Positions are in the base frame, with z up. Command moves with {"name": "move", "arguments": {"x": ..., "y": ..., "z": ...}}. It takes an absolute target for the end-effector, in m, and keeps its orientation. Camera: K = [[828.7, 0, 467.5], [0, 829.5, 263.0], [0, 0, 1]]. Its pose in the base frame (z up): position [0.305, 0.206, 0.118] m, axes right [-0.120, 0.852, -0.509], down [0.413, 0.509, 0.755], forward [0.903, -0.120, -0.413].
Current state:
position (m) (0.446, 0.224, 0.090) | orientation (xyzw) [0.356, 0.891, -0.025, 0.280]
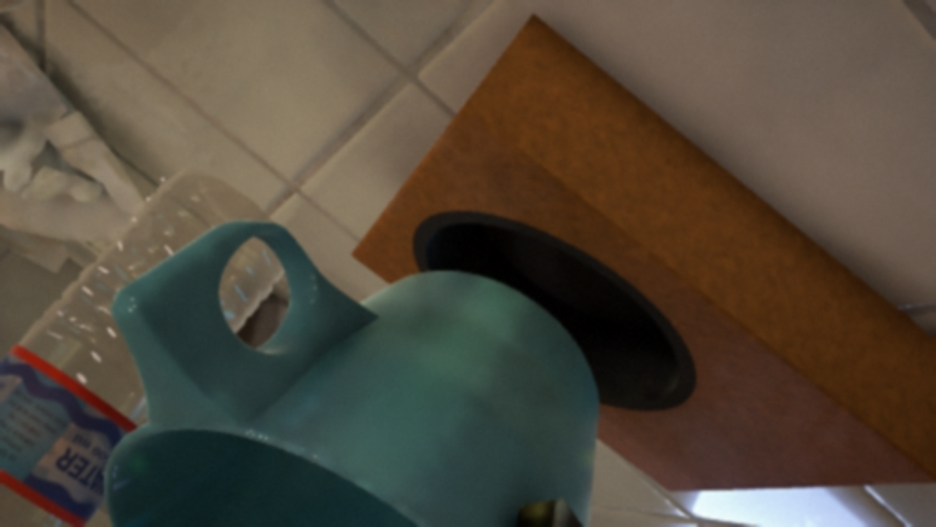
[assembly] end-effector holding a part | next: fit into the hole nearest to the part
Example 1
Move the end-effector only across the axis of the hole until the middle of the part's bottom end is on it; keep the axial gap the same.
{"name": "move", "arguments": {"x": 0.450, "y": 0.231, "z": 0.090}}
